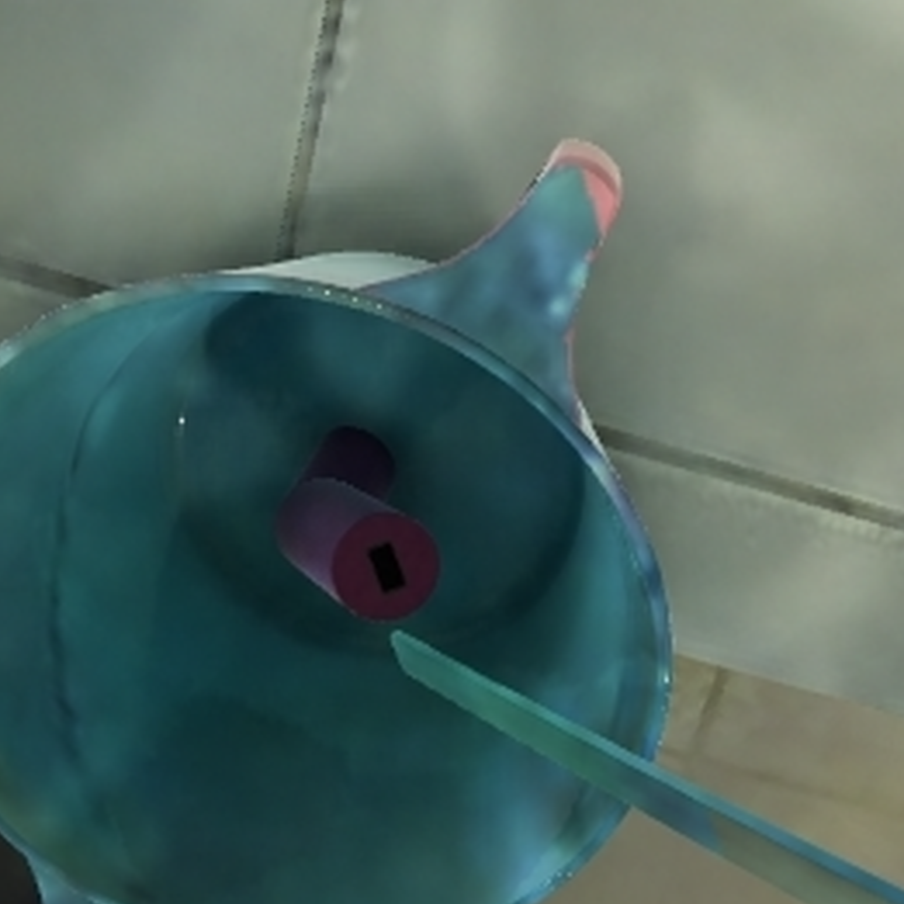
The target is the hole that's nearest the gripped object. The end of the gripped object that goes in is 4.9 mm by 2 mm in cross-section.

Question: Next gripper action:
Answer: Swing the gripped object's rear end 6° left, pivoting on its leading end. Move the gripped object 6.6 mm right and 3.2 mm up in the image. Then push it straight in.
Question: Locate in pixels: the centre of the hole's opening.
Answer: [387, 567]
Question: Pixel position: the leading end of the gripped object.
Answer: [400, 650]
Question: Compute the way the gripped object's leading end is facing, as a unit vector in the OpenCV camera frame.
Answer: [-0.53, -0.11, 0.84]
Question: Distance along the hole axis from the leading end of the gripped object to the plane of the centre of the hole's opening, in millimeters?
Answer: 30.5 mm
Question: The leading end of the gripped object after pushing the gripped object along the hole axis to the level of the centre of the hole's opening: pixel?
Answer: [335, 597]
